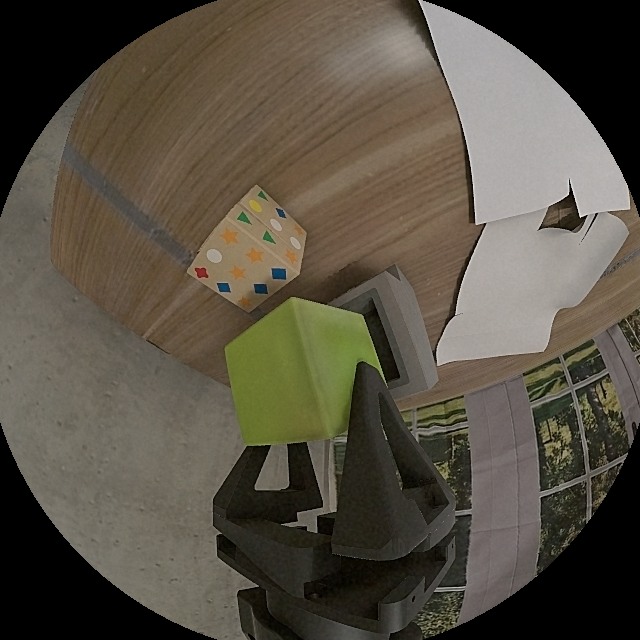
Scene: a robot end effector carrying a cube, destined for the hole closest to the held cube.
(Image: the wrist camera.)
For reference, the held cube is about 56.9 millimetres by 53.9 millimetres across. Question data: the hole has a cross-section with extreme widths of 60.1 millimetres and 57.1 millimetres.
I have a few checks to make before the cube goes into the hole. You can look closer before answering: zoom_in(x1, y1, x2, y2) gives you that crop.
zoom_in(230, 240, 480, 490)
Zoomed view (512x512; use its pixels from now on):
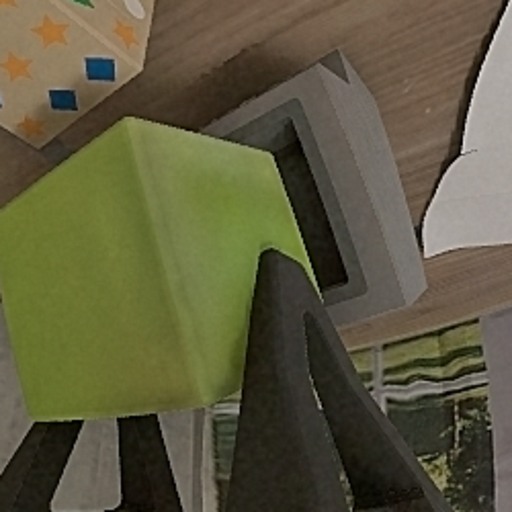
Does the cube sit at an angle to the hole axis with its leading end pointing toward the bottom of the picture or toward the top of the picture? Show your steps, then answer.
Leading end at (222, 274)
50 mm back along its center line: (91, 290)
If it were straight, that would be at (93, 297)
The difference has a component of 7.2 px toward the top of the picture
At about 4.61 px/mm, that's 7.2 / 4.61 = 1.6 mm
Its rear end leans asin(1.6 / 50) = 2° that way, so its leading end points toward the bottom of the picture
Final answer: Down
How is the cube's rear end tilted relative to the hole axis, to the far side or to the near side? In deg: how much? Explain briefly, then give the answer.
Leading end at (222, 274)
50 mm back along its center line: (91, 290)
If it were straight, that would be at (93, 297)
The difference has a component of 1.0 px to the far side
At about 3.0 px/mm, that's 1.0 / 3.0 = 0.3 mm
Its rear end leans asin(0.3 / 50) = 0° that way
Final answer: 0°
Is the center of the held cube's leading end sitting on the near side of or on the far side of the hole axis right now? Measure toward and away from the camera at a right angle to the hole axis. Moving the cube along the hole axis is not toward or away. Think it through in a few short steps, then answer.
Leading end at (222, 274), hole at (243, 228)
Gap along the axis ≈ 22.5 mm
Pushed straight in, it lands at (258, 266)
Its miss has a component of 10.1 px to the near side
Scale that way ≈ 2.56 px/mm
Offset = 10.1 / 2.56 = 3.9 mm
Final answer: Near side
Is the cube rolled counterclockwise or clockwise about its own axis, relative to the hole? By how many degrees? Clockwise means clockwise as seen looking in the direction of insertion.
Counterclockwise, 1°
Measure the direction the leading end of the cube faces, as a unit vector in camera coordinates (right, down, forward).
[0.62, 0.10, 0.78]
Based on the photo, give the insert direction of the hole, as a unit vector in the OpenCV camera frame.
[0.61, 0.08, 0.79]
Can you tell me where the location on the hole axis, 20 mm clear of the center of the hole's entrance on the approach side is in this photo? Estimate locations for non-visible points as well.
(210, 231)
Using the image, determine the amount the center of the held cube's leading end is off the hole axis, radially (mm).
13.9 mm
